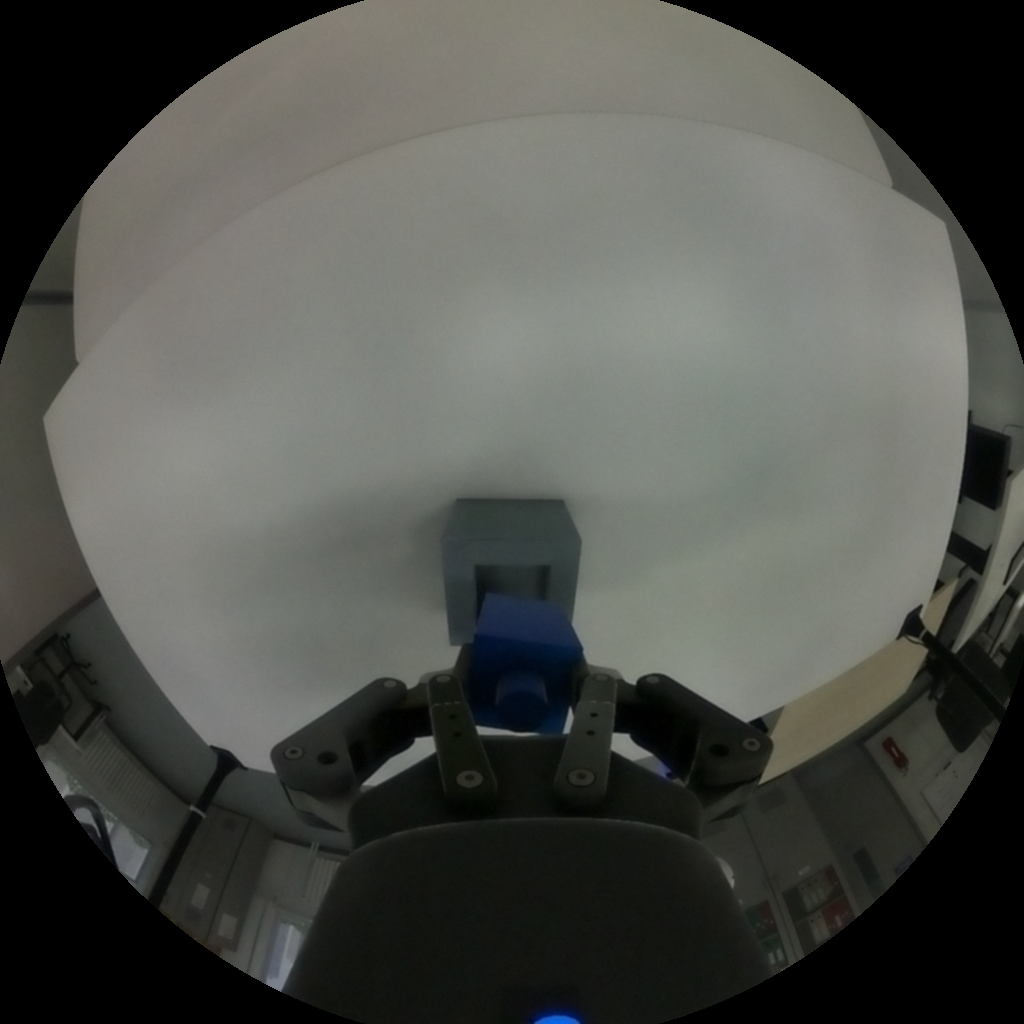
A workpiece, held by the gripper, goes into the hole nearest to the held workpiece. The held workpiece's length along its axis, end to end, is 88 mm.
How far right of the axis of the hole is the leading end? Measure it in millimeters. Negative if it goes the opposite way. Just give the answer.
3
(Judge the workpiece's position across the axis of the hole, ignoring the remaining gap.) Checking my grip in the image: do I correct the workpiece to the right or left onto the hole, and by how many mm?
Left, 3 mm
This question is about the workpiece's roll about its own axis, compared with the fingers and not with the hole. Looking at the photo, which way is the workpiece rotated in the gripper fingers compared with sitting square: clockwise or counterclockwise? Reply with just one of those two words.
clockwise
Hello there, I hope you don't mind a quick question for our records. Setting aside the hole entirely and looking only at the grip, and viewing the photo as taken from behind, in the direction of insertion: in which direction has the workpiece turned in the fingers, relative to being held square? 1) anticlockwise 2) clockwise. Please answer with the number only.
2
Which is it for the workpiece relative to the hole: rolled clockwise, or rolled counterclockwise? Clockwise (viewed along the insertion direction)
Clockwise
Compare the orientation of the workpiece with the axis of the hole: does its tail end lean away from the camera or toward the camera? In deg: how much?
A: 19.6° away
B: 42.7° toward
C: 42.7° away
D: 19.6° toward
D
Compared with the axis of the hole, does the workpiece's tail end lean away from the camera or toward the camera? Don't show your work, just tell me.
Toward
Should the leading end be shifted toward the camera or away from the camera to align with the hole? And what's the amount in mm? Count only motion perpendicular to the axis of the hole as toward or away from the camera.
0 mm
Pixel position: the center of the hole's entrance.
[511, 597]
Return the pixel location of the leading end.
[518, 633]
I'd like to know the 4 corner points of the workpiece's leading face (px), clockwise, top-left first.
[486, 592], [562, 603], [548, 671], [476, 661]
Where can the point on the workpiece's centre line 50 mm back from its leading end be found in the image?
[520, 669]
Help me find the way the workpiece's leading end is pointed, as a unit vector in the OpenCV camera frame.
[0.00, -0.02, 1.00]
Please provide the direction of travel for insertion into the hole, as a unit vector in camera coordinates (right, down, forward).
[-0.02, -0.35, 0.94]
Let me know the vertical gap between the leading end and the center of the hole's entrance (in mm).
39 mm
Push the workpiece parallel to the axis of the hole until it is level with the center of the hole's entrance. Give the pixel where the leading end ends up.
[516, 597]
